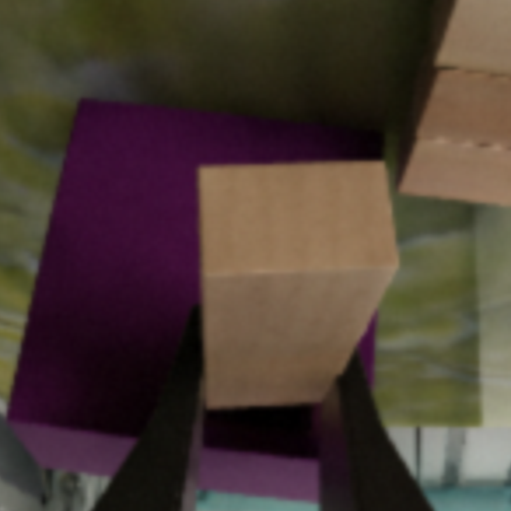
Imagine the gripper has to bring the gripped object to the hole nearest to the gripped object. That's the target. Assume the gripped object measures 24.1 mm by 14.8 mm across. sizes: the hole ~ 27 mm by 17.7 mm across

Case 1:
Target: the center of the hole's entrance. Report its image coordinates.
[250, 383]
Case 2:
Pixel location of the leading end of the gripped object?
[263, 370]
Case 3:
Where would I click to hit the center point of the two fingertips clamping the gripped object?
[270, 328]
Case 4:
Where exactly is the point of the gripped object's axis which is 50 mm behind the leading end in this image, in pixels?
[282, 284]
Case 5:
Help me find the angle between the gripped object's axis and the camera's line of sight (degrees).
15°
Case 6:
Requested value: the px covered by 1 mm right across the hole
4.8
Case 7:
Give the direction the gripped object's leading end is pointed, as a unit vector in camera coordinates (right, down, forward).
[-0.02, 0.42, 0.91]
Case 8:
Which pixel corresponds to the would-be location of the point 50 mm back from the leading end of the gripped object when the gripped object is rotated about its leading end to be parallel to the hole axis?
[285, 263]
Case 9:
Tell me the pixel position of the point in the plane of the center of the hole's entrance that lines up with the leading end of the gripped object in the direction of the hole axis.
[261, 382]
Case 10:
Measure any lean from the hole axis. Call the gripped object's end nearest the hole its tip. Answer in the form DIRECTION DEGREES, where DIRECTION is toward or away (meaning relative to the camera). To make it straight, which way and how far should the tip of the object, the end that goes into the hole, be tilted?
toward 4
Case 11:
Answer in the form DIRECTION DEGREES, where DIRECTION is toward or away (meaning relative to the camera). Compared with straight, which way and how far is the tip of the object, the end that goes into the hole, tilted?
away 4
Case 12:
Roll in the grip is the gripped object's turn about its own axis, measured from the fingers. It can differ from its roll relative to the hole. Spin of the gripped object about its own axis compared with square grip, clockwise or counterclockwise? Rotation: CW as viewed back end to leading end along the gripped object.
Counterclockwise
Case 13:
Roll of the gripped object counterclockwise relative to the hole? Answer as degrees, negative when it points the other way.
10
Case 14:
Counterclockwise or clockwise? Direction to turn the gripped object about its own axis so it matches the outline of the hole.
Clockwise
